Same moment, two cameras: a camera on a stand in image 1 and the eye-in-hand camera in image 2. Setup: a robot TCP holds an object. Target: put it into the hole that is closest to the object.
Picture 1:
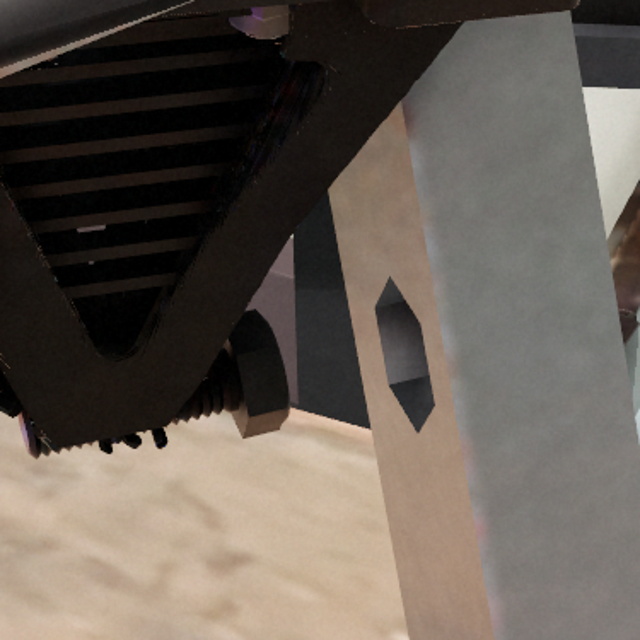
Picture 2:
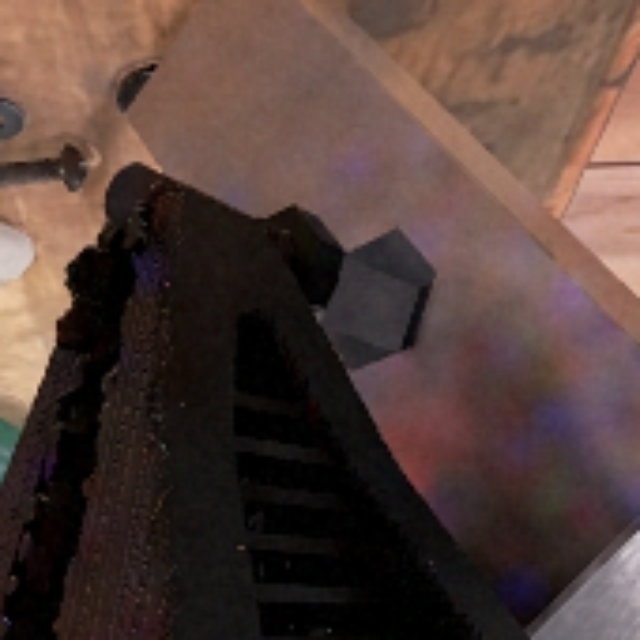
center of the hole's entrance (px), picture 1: [404, 355]
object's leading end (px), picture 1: [274, 368]
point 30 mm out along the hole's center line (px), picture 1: [165, 411]
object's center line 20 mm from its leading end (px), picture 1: [109, 407]
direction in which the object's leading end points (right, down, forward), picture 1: [0.92, -0.22, 0.31]
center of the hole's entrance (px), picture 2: [375, 299]
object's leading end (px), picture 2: [303, 274]
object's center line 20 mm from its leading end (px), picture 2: [188, 222]
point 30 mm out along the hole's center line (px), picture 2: [215, 235]
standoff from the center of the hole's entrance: 16.1 mm
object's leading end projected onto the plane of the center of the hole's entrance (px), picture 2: [384, 306]
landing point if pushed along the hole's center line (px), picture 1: [400, 338]
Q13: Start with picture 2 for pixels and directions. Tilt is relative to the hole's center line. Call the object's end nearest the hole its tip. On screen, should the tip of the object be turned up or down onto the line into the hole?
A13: up
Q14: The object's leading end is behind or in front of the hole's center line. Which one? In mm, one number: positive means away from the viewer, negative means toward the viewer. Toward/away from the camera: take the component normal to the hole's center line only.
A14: -2.0
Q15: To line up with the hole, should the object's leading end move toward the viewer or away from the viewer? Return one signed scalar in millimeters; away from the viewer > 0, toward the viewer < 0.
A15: +2.0
